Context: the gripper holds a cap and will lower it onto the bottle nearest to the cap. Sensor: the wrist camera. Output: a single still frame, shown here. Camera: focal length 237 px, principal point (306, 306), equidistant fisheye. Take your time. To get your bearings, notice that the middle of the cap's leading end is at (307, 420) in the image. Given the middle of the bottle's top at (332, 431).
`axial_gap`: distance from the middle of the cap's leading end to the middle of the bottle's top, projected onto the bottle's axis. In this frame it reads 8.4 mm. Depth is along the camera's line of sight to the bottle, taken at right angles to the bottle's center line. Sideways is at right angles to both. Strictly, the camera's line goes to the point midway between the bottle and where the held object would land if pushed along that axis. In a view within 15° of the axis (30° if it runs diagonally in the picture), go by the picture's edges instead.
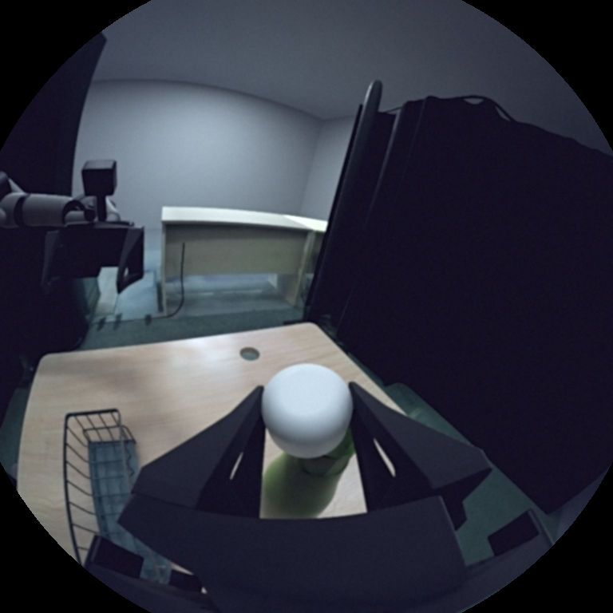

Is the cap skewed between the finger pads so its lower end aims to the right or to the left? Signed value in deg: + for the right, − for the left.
-0.8
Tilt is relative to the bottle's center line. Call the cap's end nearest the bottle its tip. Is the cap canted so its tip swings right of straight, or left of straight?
Right
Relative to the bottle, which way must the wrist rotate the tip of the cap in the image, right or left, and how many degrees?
Left, 7.7 degrees
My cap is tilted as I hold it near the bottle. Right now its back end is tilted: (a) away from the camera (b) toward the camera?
b
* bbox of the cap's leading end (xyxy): [266, 387, 347, 457]
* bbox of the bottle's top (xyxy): [300, 406, 362, 459]
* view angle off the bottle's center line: 36.9°
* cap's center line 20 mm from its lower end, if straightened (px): (316, 397)
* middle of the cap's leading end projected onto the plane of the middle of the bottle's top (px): (303, 428)
